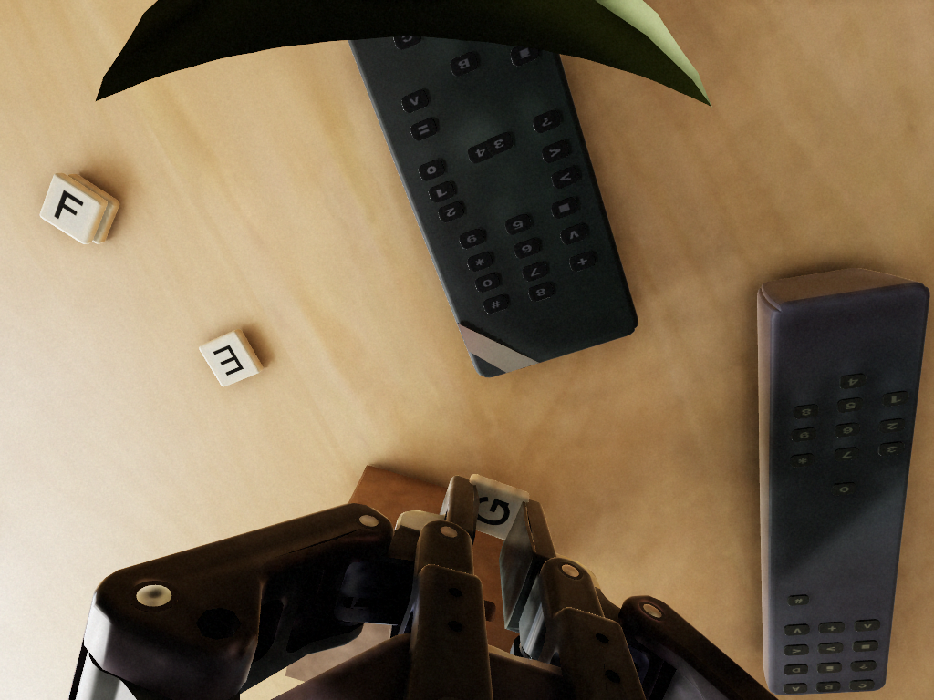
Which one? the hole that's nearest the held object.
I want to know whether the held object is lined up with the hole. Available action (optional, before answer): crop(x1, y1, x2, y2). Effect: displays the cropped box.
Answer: crop(260, 420, 510, 670)
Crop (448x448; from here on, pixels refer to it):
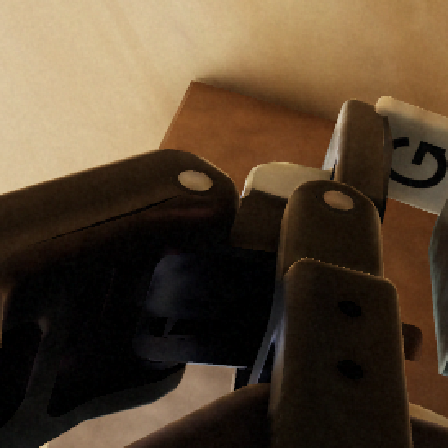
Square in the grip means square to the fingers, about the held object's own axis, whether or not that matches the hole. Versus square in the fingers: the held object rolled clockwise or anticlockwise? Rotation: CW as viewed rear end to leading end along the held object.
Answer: Clockwise
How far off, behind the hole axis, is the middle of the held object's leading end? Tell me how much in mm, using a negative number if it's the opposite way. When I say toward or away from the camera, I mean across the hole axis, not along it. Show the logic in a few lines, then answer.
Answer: Leading end at (397, 194), hole at (361, 328)
Gap along the axis ≈ 25.4 mm
Pushed straight in, it lands at (359, 302)
Its miss has a component of 22.8 px away from the viewer
Scale that way ≈ 4.09 px/mm
Offset = 22.8 / 4.09 = 5.6 mm
So: 5.6
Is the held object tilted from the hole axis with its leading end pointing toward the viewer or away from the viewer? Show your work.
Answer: If it were straight, the held object would be seen about 53° from end-on
It's seen about 47° from end-on
Its rear end leans 53 - 47 = 6° toward the viewer, so its leading end points away from the viewer
So: Away
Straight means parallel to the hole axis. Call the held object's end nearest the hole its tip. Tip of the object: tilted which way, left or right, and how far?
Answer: 4° to the left
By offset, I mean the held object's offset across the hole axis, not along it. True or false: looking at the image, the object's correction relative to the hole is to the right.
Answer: True
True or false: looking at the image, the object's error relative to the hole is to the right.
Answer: False
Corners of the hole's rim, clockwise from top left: (304, 294), (423, 328), (421, 363), (296, 327)
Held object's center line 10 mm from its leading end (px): (415, 154)
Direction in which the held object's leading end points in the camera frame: [-0.30, 0.84, 0.46]
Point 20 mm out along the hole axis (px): (391, 242)
